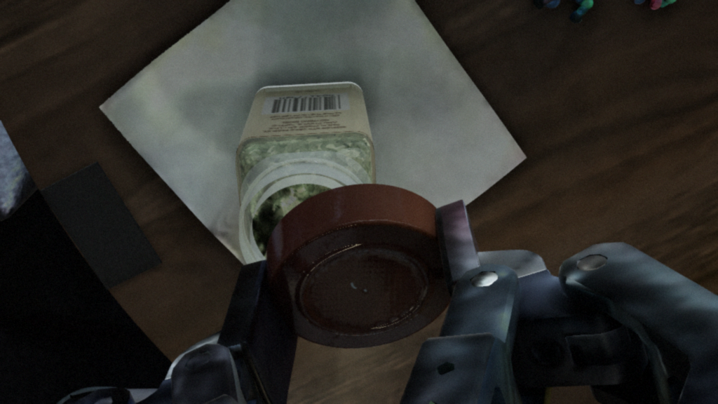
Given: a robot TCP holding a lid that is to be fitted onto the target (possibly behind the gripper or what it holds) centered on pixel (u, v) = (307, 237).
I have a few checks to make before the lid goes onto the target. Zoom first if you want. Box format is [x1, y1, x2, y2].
[200, 40, 540, 380]
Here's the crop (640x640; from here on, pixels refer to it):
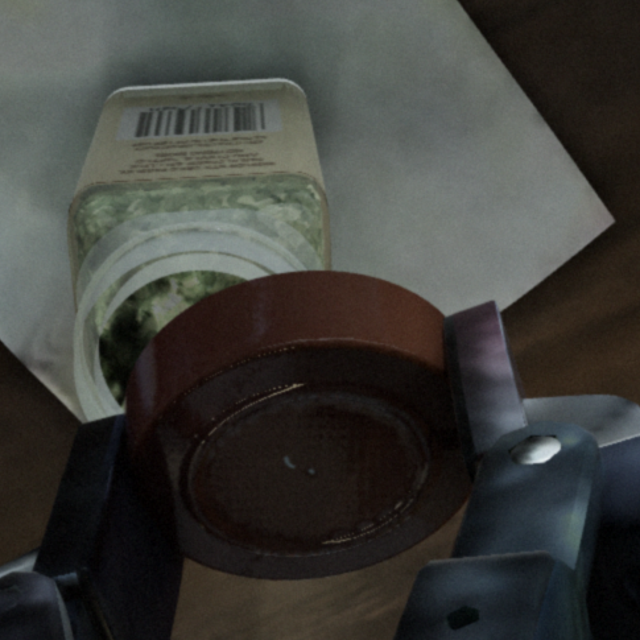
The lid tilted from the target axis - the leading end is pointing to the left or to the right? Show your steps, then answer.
Leading end at [299, 399]
10 mm back along its center line: [309, 458]
If it were straight, that would be at [302, 432]
The difference has a component of 6.5 px to the right
At about 8.13 px/mm, that's 6.5 / 8.13 = 0.8 mm
Its back end leans asin(0.8 / 10) = 5° that way, so its leading end points to the left
Answer: Left
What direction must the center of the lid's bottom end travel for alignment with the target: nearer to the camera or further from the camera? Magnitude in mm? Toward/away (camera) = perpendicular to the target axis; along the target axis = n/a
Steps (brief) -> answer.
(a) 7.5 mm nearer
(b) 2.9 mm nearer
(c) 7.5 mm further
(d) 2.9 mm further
Leading end at [299, 399], target at [202, 371]
Gap along the axis ≈ 28.2 mm
Pushed straight on, it lands at [290, 321]
Its miss has a component of 47.7 px nearer to the camera
Scale that way ≈ 6.35 px/mm
Offset = 47.7 / 6.35 = 7.5 mm
Answer: c
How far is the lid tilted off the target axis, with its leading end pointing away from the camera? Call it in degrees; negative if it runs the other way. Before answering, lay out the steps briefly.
Leading end at [299, 399]
10 mm back along its center line: [309, 458]
If it were straight, that would be at [302, 432]
The difference has a component of 28.2 px further from the camera
At about 7.37 px/mm, that's 28.2 / 7.37 = 3.8 mm
Its back end leans asin(3.8 / 10) = 22° that way, so its leading end points nearer to the camera
Answer: -22
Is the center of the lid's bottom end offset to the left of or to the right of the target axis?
Right
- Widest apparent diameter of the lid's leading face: 348 px
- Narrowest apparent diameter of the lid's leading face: 238 px
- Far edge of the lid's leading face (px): [293, 512]
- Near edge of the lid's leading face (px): [305, 268]
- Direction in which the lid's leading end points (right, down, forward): [-0.13, -0.68, 0.73]
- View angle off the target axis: 23°
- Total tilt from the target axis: 23°
